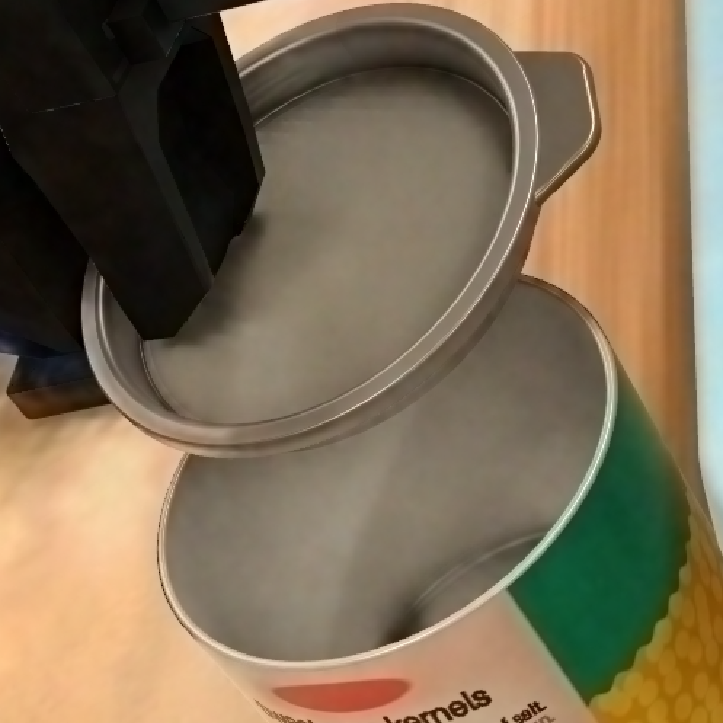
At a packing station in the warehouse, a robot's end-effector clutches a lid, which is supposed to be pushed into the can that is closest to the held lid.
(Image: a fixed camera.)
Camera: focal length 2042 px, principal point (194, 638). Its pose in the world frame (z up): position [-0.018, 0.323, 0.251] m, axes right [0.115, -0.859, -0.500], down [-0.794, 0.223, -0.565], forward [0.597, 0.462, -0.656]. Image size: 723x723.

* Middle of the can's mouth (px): (373, 458)
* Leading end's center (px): (331, 259)
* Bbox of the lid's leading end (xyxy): [144, 72, 539, 455]
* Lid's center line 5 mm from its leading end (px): (311, 236)
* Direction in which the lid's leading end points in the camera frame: [0.53, 0.41, 0.74]
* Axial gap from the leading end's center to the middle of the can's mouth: 12 mm
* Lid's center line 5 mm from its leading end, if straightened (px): (312, 230)
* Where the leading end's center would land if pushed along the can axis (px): (374, 324)

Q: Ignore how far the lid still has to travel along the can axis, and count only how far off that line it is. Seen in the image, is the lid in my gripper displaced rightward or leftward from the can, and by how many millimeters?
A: Rightward, 9 mm

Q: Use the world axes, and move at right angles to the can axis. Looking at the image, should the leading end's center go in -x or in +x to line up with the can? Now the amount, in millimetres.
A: 23 mm -x

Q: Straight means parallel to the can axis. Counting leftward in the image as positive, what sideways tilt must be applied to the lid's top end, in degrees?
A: -6°

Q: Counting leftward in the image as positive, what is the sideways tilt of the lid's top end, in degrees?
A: 6°

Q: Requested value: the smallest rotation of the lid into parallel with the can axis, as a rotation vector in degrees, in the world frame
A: [2, 10, 0]

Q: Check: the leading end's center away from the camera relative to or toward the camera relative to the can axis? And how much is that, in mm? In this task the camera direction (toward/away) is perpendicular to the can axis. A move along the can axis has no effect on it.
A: 21 mm away

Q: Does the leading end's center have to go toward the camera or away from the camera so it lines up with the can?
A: Toward

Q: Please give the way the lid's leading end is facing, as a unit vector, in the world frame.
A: [0.17, -0.03, -0.98]

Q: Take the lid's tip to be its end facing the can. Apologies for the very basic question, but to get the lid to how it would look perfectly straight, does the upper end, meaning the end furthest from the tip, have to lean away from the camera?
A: Yes
